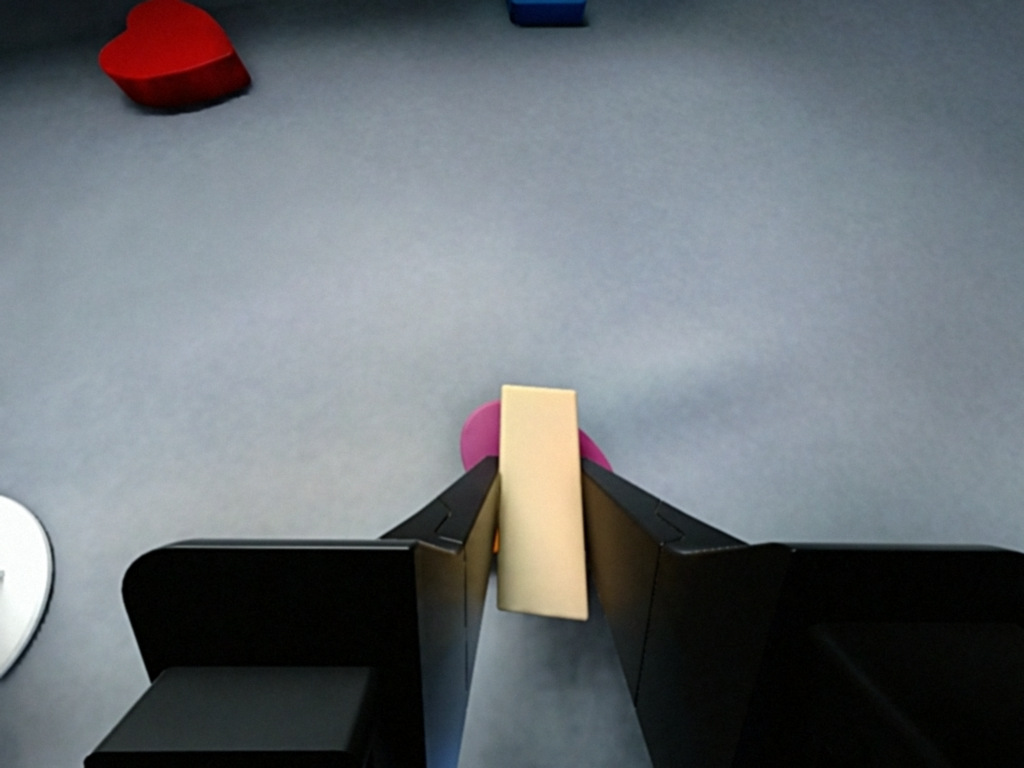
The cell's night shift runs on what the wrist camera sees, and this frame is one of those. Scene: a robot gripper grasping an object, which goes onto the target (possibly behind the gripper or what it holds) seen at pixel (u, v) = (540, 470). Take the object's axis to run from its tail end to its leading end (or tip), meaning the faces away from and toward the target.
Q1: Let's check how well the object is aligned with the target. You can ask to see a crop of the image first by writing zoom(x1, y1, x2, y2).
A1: zoom(350, 310, 700, 660)
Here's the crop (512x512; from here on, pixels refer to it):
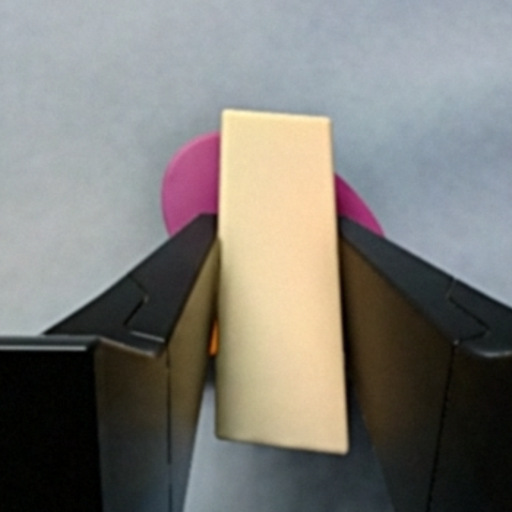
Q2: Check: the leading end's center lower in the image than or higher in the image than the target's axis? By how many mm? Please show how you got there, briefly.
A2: Leading end at (268, 265), target at (279, 234)
Gap along the axis ≈ 1.3 mm
Pushed straight on, it lands at (268, 264)
Its miss has a component of 30.3 px toward the bottom of the picture
Scale that way ≈ 4.54 px/mm
Offset = 30.3 / 4.54 = 6.7 mm
Answer: lower, 6.7 mm
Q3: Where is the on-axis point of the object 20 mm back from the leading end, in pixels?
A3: (279, 267)
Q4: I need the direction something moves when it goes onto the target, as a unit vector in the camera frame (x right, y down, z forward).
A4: [-0.06, 0.26, 0.96]
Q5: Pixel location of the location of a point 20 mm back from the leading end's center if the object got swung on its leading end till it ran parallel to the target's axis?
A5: (281, 269)
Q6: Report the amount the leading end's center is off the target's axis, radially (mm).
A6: 7.2 mm
